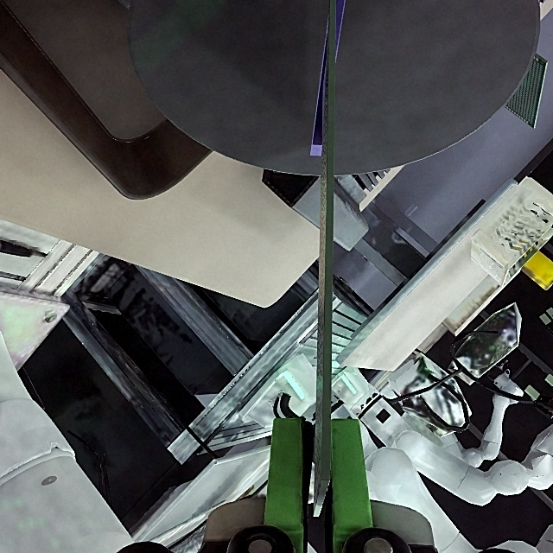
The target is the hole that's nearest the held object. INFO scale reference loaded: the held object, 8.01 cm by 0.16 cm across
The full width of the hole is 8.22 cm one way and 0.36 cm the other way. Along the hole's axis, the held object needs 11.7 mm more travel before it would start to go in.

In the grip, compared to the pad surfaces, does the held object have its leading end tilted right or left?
Right
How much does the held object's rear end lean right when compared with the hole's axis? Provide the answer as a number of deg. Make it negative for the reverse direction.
0
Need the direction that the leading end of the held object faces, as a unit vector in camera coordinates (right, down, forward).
[0.05, -0.91, 0.42]
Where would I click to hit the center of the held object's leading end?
(327, 92)
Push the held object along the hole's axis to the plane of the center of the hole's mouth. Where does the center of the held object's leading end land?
(327, 63)
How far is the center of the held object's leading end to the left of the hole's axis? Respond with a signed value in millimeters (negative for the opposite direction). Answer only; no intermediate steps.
0.1
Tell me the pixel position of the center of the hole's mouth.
(327, 69)
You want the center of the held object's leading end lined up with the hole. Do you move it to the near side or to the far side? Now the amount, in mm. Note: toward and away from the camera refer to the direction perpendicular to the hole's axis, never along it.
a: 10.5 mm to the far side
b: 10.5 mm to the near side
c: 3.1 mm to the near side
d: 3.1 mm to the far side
d
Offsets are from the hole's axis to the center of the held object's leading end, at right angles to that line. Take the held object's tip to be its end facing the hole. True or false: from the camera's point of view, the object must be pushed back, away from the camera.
True
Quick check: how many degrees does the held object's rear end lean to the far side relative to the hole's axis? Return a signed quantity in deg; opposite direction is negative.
-2
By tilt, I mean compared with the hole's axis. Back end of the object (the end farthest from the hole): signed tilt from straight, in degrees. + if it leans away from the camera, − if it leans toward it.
-2°
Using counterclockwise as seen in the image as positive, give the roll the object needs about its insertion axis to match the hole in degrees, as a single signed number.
-4
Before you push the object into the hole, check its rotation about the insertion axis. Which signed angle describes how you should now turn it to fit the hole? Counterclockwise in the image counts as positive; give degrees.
-4°
